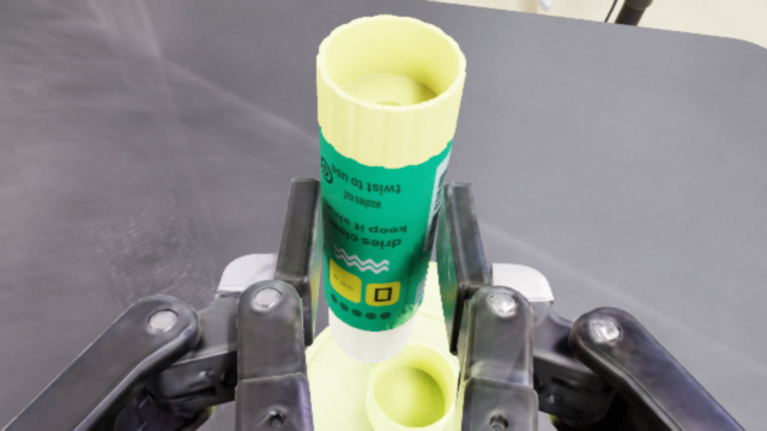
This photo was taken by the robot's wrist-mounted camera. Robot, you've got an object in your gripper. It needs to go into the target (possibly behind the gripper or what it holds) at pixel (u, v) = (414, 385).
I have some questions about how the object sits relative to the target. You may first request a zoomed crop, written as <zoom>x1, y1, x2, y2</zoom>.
<zoom>220, 41, 610, 431</zoom>
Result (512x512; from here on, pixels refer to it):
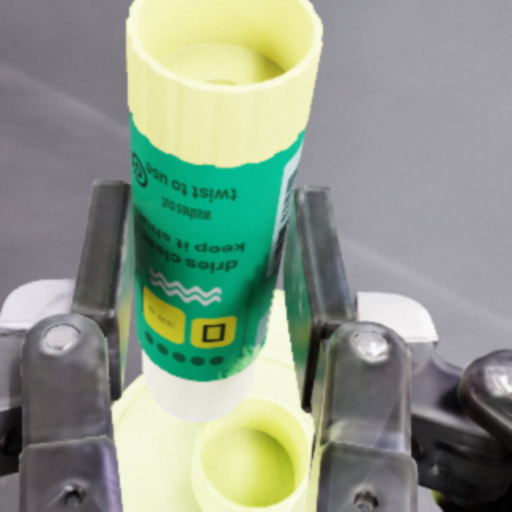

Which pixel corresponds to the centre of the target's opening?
(254, 451)

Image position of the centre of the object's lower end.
(197, 377)

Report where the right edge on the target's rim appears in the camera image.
(309, 463)

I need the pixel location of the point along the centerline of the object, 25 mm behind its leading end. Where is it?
(201, 323)

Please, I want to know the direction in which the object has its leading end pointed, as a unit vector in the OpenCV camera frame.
[-0.05, 0.62, 0.78]

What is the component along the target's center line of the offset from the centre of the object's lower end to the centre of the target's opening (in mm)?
11

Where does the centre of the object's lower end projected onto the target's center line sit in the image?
(258, 439)

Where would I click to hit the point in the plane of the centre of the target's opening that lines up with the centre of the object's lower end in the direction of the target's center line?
(196, 391)

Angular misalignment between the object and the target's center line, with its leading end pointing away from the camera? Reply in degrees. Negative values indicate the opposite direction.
-10.3

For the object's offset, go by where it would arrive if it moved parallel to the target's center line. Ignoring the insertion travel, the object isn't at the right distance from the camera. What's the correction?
Bring it closer to the camera.

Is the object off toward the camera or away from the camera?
away from the camera
